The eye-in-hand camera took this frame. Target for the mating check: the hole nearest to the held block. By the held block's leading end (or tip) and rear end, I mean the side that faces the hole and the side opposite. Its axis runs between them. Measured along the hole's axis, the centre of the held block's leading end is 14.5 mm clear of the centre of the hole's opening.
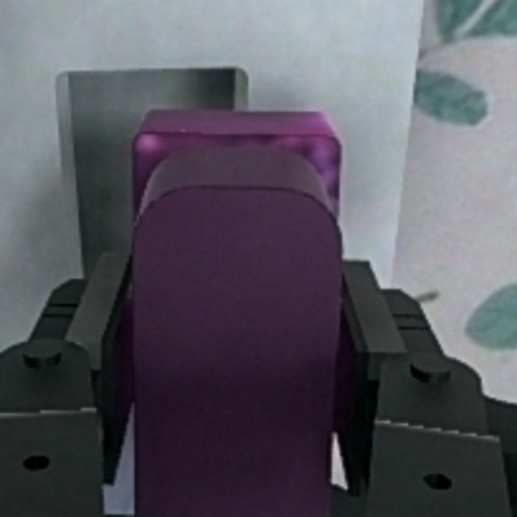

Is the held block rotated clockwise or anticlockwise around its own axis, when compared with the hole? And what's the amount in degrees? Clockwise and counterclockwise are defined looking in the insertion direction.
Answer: Clockwise, 1°
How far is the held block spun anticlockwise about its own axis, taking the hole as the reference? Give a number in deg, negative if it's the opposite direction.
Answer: -1
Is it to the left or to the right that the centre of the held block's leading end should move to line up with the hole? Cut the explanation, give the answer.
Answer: Left
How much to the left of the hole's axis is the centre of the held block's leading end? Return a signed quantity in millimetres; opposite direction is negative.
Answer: -14
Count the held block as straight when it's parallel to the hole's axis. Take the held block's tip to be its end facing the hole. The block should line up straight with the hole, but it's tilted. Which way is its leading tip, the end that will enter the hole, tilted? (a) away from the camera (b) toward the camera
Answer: a
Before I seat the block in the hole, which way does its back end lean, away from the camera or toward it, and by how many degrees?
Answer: Toward the camera, by 13 degrees.
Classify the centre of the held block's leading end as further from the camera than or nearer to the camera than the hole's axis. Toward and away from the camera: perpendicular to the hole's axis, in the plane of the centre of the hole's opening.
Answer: Further
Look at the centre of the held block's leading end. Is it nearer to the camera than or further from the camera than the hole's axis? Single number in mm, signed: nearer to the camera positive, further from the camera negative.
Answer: -4
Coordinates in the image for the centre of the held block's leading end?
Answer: (231, 280)
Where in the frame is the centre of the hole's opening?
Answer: (155, 225)
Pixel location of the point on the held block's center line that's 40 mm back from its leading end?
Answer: (233, 390)
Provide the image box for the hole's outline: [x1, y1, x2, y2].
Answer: [53, 66, 248, 360]
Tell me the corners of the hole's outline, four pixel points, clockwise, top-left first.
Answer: (53, 71), (248, 66), (241, 355), (77, 360)
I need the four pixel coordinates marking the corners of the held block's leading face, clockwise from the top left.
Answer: (142, 108), (329, 111), (314, 438), (144, 432)
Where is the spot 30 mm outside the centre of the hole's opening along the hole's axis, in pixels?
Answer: (157, 322)
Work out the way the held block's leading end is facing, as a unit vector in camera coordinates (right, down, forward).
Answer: [0.07, -0.24, 0.97]
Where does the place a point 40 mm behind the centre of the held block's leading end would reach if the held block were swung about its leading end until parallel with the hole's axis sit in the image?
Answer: (256, 444)
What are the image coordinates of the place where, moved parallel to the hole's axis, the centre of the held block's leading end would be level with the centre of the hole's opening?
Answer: (225, 237)
